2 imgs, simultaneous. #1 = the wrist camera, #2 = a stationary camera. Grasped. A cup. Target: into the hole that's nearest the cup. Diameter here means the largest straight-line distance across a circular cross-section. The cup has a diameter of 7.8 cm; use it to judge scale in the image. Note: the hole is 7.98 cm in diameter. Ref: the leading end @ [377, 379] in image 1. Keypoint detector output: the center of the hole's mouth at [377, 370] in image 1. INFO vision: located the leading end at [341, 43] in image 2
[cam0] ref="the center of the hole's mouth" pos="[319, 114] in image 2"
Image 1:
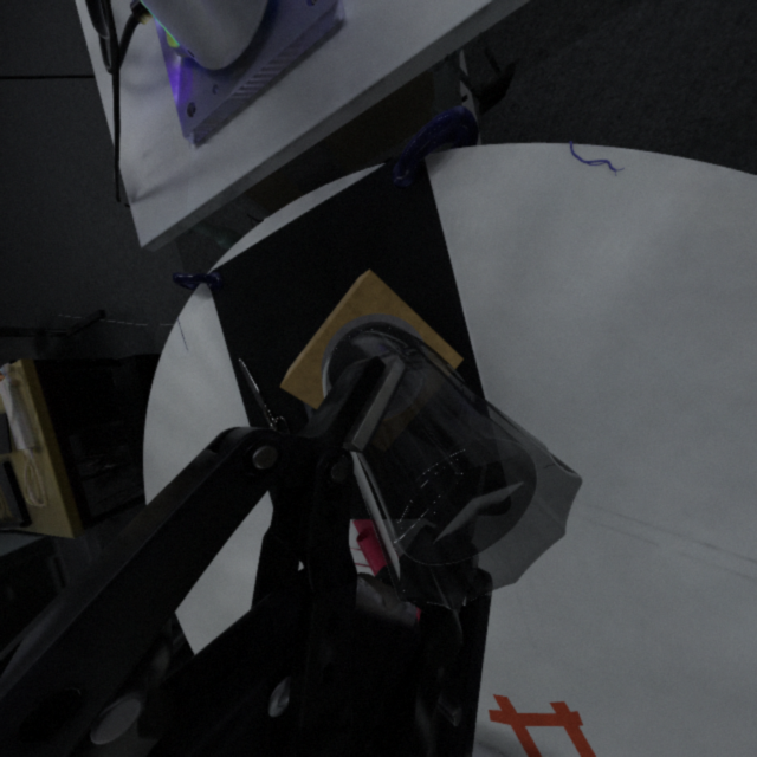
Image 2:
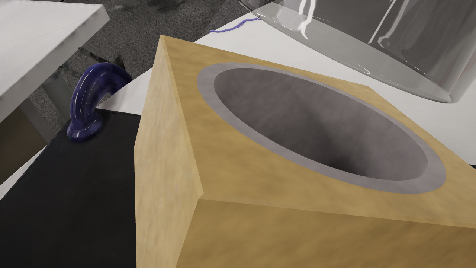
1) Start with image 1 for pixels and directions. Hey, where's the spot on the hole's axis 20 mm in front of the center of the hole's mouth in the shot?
[383, 377]
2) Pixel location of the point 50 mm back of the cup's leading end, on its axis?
[402, 413]
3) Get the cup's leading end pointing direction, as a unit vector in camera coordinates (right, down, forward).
[-0.27, -0.36, 0.89]
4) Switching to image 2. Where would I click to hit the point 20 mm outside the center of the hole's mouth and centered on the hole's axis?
[342, 62]
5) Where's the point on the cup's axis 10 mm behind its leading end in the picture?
[357, 13]
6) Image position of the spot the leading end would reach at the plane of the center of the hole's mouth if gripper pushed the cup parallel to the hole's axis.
[310, 115]
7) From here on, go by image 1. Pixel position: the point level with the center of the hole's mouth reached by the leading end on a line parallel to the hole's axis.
[370, 369]
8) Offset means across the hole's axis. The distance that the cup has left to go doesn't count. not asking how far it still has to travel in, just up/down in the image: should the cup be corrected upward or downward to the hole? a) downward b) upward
a
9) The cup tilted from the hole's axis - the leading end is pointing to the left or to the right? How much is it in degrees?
Left, 3°
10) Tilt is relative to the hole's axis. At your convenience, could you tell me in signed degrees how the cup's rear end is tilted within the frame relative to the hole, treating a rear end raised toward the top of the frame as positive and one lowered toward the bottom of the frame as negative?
-4°
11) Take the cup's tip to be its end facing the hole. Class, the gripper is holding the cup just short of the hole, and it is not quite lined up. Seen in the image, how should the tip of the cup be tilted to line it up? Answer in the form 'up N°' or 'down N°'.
down 4°
